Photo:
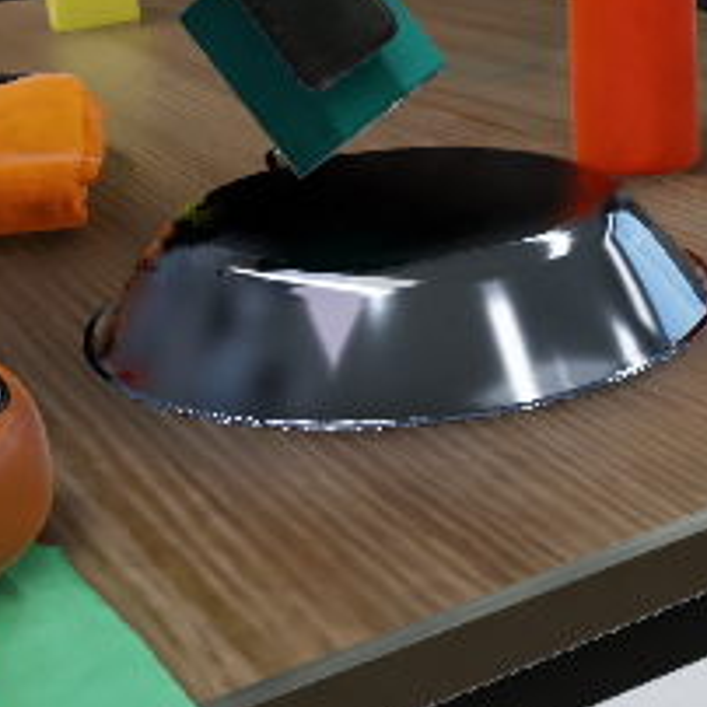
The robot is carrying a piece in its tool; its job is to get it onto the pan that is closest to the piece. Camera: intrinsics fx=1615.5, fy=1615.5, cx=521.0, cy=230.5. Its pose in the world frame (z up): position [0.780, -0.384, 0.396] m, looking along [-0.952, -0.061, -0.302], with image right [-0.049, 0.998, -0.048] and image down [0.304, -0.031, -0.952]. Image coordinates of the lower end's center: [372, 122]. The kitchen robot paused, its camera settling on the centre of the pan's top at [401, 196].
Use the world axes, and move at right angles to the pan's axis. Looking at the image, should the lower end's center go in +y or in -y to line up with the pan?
+y
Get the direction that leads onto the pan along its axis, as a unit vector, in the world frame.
[0.00, 0.00, -1.00]
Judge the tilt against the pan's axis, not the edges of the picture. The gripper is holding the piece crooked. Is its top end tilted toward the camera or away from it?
away
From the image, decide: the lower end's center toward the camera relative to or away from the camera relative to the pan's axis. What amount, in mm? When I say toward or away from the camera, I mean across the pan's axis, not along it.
Unclear from this view: somewhere between 9.0 mm toward and 3.0 mm away. I'd look again from closer, or from another side.
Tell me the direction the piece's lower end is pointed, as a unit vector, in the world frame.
[0.13, 0.58, -0.81]
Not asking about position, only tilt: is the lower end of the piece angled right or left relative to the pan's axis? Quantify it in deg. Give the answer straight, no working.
Right, 33°
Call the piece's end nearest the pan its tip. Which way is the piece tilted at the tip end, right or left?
Right
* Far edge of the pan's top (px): [396, 144]
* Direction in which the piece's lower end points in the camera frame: [0.61, 0.79, 0.09]
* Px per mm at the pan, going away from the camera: 1.3
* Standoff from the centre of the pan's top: 17.8 mm
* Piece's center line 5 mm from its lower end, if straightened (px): [370, 98]
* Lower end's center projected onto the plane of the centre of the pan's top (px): [379, 205]
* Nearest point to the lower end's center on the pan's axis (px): [395, 114]
